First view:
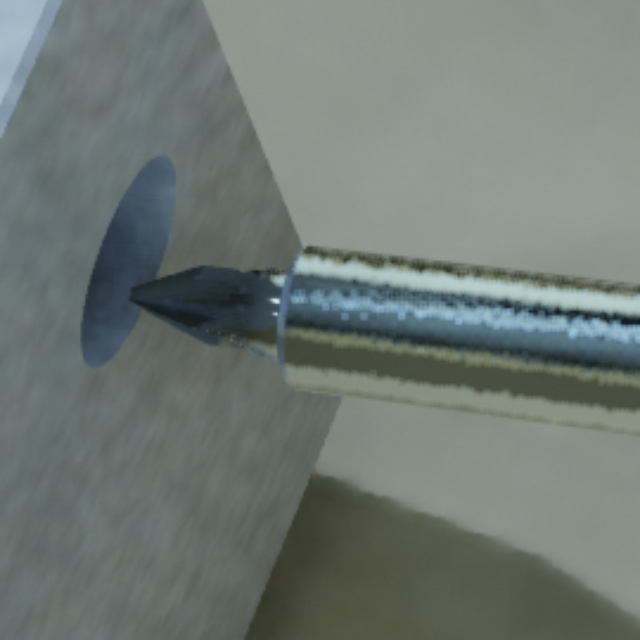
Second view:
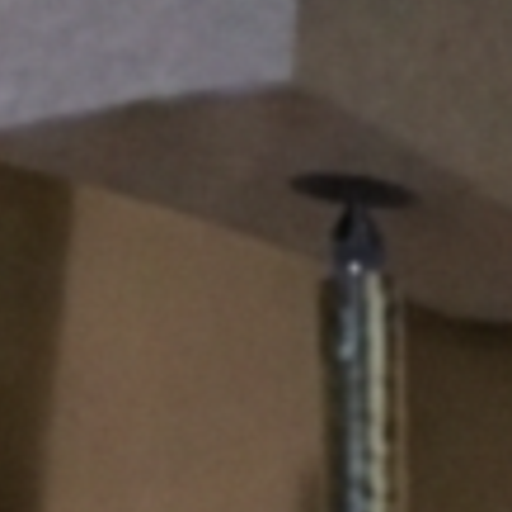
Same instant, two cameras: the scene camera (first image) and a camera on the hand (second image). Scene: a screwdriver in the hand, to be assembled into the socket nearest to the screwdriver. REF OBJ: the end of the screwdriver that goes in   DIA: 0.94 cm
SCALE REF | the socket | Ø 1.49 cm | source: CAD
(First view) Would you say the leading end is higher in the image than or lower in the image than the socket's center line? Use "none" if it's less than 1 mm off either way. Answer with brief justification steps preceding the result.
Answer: Leading end at (131, 295), socket at (129, 261)
Gap along the axis ≈ 0.3 mm
Pushed straight in, it lands at (127, 294)
Its miss has a component of 31.2 px down in the image
Scale that way ≈ 15.12 px/mm
Offset = 31.2 / 15.12 = 2.1 mm
Answer: Lower

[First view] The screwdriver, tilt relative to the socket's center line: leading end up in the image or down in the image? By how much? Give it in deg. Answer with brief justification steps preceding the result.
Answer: Leading end at (131, 295)
30 mm back along its center line: (593, 354)
If it were straight, that would be at (573, 455)
The difference has a component of 101.8 px up in the image
At about 16.01 px/mm, that's 101.8 / 16.01 = 6.4 mm
Its tail end leans asin(6.4 / 30) = 12° that way, so its leading end points down in the image
Answer: Down, 12°

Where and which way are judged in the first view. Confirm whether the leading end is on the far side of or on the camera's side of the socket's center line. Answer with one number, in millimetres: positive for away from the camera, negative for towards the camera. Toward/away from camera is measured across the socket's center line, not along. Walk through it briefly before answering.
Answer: The first view: leading end at (131, 295), socket at (129, 261)
The second view: leading end at (355, 199), socket at (353, 191)
Let g be the gap along the axis, d the offset away from the first view's camera, and s the offset downward in the first view
s ≈ 2.1 mm
In the first view it looks 0.9 mm out along the axis: 0.96 g + 0.28 d = 0.9
In the second view it looks 0.2 mm across the axis (right is positive): 0.75 d - 0.66 s = 0.2
Solving: g = 0.3 mm, d = 2.1 mm
Answer: 2.1
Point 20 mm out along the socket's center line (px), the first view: (419, 365)
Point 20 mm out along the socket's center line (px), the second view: (337, 352)
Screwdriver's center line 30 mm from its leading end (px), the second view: (362, 435)
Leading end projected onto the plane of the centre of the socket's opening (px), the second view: (355, 197)

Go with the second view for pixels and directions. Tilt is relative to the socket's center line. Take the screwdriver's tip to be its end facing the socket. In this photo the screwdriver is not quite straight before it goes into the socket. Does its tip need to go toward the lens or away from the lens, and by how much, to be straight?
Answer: Toward the lens, 10°
